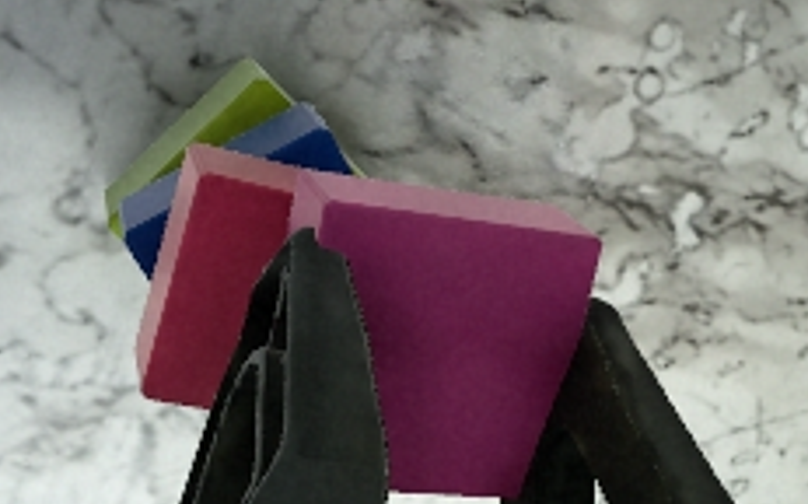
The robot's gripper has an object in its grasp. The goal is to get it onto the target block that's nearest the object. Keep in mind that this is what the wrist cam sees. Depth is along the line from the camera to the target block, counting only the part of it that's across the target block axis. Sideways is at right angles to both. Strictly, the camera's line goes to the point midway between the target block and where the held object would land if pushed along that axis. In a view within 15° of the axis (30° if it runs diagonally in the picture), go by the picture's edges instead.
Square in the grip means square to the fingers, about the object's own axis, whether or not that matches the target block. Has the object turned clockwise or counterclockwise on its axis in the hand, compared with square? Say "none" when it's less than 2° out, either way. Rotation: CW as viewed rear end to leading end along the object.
counterclockwise

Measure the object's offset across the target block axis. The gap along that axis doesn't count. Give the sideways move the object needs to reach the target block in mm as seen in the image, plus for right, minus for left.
-11.3 mm

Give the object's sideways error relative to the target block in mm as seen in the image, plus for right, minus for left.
+11.3 mm

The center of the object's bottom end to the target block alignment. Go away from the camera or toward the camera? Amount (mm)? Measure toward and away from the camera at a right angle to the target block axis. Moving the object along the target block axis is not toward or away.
away, 0.7 mm

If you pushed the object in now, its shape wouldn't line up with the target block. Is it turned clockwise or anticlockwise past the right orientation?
It's turned anticlockwise past it.

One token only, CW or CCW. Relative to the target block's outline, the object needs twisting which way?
CW
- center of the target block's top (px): [293, 314]
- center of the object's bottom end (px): [405, 316]
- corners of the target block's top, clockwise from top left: [200, 170], [445, 229], [375, 442], [137, 401]
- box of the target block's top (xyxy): [137, 170, 445, 442]
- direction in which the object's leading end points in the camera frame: [-0.32, -0.32, 0.89]
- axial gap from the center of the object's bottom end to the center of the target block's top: 16.6 mm
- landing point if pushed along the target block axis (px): [372, 266]
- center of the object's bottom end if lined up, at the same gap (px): [318, 370]
